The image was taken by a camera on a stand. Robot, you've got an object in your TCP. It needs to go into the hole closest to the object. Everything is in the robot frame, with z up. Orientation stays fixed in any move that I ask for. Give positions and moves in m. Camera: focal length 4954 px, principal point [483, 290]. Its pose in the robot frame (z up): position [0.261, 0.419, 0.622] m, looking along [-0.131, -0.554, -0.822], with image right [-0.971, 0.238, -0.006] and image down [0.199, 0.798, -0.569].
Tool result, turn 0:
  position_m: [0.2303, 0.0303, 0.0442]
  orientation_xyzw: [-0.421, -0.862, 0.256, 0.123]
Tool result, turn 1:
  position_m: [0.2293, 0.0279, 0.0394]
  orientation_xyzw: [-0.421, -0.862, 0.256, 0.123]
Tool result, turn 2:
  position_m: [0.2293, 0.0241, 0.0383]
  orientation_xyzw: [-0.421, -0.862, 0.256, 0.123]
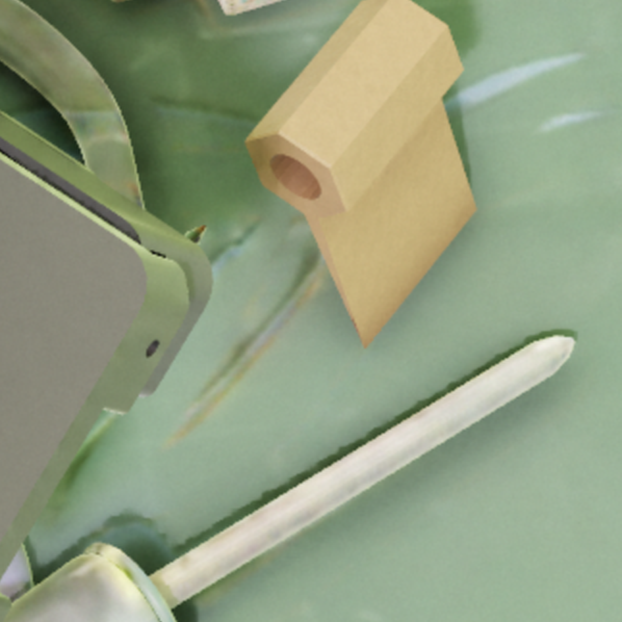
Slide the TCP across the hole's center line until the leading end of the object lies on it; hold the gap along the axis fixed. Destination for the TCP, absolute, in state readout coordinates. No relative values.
[0.2260, 0.0276, 0.0357]
